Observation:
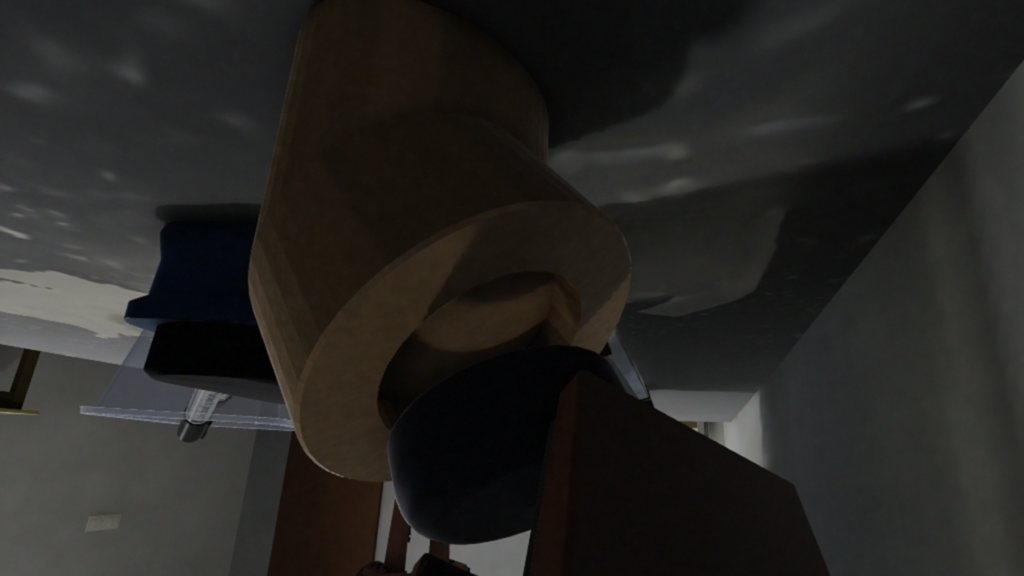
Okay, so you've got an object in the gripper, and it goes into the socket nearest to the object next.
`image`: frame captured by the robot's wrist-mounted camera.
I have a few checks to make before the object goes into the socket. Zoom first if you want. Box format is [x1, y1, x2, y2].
[220, 126, 670, 576]
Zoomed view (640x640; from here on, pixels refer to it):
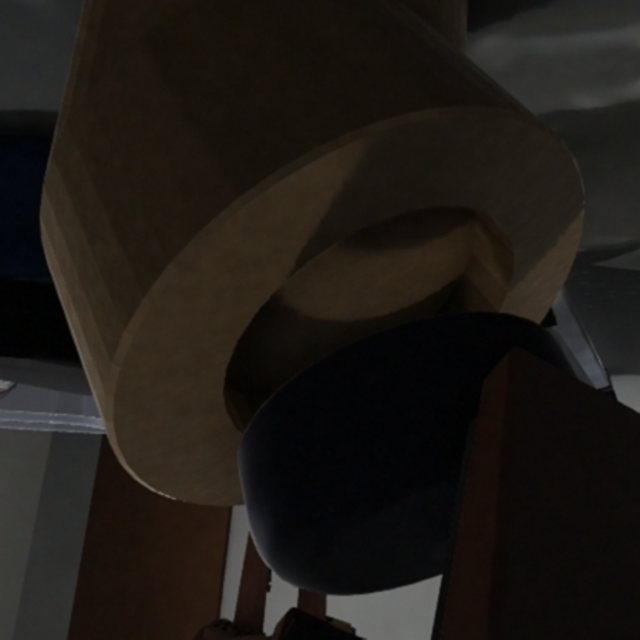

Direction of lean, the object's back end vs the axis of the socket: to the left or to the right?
Left

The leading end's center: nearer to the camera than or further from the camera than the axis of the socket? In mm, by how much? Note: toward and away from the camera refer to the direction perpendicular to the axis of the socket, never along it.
0 mm
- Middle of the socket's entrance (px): (381, 336)
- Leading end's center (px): (405, 414)
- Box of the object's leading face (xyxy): [236, 306, 559, 499]
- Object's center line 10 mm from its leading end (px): (439, 507)
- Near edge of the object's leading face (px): (351, 336)
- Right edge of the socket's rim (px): (512, 244)
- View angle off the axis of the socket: 59°
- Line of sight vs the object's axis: 64°
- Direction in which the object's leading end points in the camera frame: [-0.33, -0.71, 0.63]
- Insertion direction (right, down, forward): [-0.52, -0.62, 0.59]

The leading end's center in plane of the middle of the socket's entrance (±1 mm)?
No
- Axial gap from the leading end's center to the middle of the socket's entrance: 9 mm
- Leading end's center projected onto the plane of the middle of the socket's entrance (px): (363, 351)
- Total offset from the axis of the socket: 2 mm
